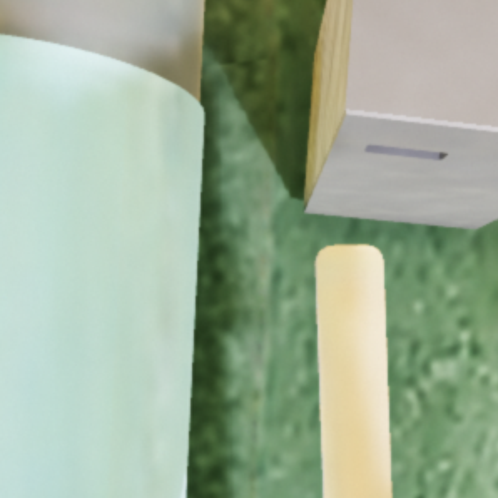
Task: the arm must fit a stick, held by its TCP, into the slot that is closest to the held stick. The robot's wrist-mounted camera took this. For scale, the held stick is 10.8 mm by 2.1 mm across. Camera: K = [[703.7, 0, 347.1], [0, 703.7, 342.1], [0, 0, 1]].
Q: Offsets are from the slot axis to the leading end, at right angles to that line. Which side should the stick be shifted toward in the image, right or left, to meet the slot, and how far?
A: Right, 8.0 mm
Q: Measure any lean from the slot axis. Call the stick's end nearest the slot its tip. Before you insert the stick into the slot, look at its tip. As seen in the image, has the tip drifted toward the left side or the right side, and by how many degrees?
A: The left side, 6 degrees
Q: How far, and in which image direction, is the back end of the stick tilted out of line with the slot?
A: 6° to the right
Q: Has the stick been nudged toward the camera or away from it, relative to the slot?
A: Toward it
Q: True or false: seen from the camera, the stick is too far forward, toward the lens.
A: True
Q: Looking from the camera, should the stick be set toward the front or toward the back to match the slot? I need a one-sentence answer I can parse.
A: It should be set toward the back.
